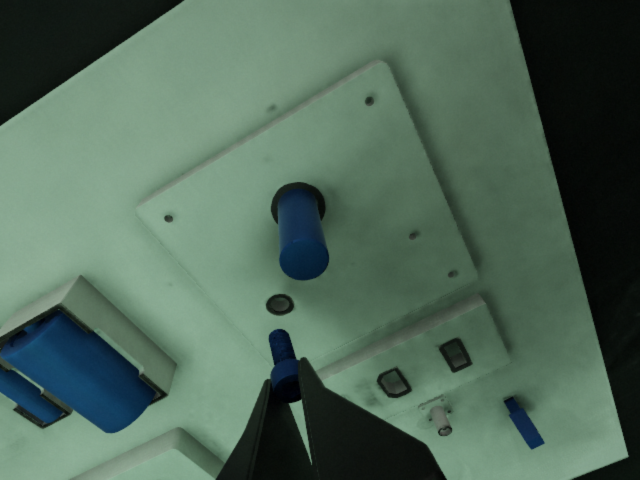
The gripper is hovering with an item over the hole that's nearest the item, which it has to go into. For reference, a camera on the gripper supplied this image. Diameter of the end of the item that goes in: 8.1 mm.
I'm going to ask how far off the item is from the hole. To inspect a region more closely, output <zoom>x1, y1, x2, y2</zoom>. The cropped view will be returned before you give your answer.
<zoom>200, 230, 390, 420</zoom>
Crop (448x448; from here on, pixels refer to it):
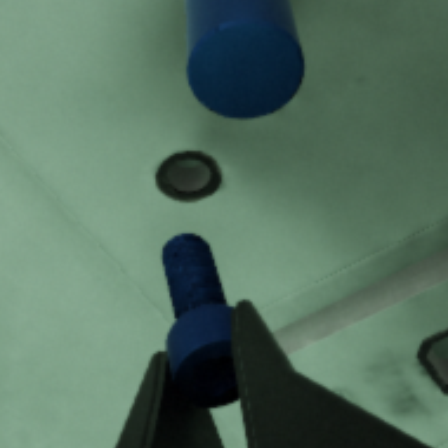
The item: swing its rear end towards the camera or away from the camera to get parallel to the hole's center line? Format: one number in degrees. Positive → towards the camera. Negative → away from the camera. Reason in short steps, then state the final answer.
If it were straight, the item would be seen about 42° from end-on
It's seen about 39° from end-on
Its rear end leans 42 - 39 = 3° towards the camera, so its leading end points away from the camera
So: -3
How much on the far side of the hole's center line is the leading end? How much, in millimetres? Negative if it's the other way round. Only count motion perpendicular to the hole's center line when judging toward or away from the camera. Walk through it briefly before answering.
Leading end at [186, 252], hole at [188, 176]
Gap along the axis ≈ 29.2 mm
Pushed straight in, it lands at [183, 147]
Its miss has a component of 29.2 px towards the camera
Scale that way ≈ 4.15 px/mm
Offset = 29.2 / 4.15 = 7.0 mm
So: -7.0
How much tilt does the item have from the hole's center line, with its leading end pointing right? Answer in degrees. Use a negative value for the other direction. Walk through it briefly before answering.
Leading end at [186, 252]
20 mm back along its center line: [207, 336]
If it were straight, that would be at [188, 345]
The difference has a component of 20.0 px right
At about 6.79 px/mm, that's 20.0 / 6.79 = 2.9 mm
Its rear end leans asin(2.9 / 20) = 8° that way, so its leading end points left
So: -8
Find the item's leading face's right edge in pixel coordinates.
[210, 249]
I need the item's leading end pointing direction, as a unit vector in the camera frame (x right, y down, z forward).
[-0.25, -0.41, 0.88]
